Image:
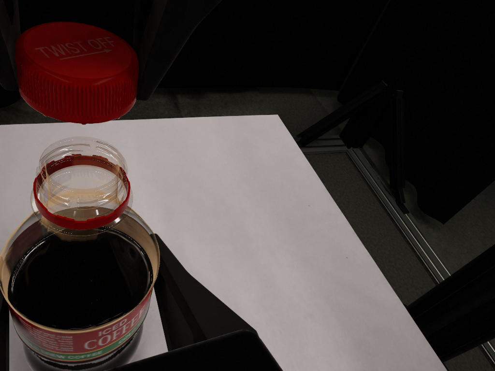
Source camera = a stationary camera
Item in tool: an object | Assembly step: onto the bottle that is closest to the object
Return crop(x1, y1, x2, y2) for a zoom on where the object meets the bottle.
crop(0, 0, 230, 230)
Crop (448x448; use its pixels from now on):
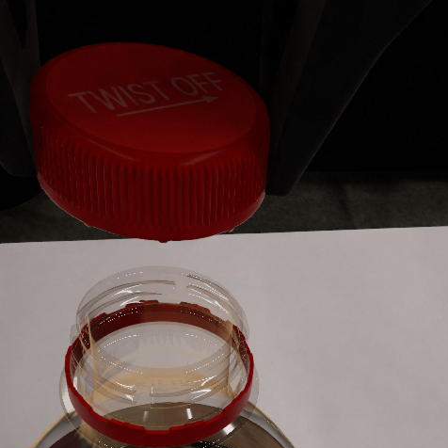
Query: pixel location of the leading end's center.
(157, 174)
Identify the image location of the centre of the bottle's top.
(162, 316)
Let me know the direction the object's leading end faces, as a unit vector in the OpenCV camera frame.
[-0.30, 0.65, 0.70]
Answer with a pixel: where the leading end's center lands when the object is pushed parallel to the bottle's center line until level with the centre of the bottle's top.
(159, 297)
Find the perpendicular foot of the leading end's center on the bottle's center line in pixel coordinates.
(160, 193)
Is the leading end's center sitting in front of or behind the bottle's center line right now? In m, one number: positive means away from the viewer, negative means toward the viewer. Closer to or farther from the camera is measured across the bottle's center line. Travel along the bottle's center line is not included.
0.004
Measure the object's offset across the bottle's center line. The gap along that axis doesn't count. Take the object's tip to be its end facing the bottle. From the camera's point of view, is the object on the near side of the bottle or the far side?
The far side.
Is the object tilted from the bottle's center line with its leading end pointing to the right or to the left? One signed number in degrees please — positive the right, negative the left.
-1
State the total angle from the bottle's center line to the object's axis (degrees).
1 degree
